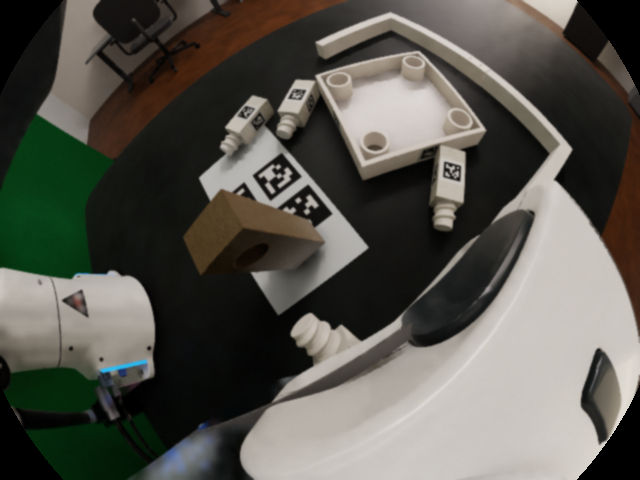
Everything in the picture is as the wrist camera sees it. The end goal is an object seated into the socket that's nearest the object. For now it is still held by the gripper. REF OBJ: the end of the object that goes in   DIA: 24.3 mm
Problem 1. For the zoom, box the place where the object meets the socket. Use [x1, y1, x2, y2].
[180, 180, 380, 380]
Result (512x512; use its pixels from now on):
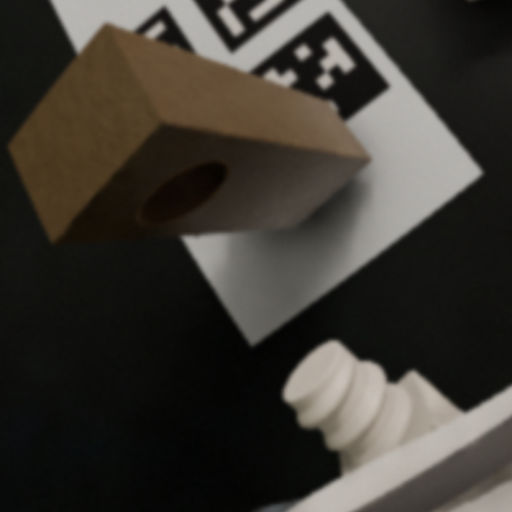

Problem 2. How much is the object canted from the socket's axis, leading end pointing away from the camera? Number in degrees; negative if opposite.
-22

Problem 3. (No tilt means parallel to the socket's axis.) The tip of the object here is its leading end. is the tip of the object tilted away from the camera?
no

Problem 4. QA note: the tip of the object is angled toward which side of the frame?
Left

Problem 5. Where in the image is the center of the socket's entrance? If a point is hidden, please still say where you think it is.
(184, 194)

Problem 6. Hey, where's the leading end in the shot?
(310, 370)

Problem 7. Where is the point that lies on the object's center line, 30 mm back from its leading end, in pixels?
(392, 439)

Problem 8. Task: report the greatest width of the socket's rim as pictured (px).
100 px

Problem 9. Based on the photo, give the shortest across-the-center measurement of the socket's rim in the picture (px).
38 px

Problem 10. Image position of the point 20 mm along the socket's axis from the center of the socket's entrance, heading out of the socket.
(223, 256)

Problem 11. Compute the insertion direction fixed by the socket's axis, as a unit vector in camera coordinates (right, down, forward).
[-0.58, -0.76, 0.28]

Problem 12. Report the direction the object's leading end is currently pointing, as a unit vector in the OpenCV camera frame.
[-0.69, -0.71, -0.15]

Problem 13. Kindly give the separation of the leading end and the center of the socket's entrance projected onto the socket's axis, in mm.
56 mm

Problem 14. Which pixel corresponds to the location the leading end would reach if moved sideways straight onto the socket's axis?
(303, 374)

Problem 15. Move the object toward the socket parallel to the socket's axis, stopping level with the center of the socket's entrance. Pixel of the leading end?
(191, 191)
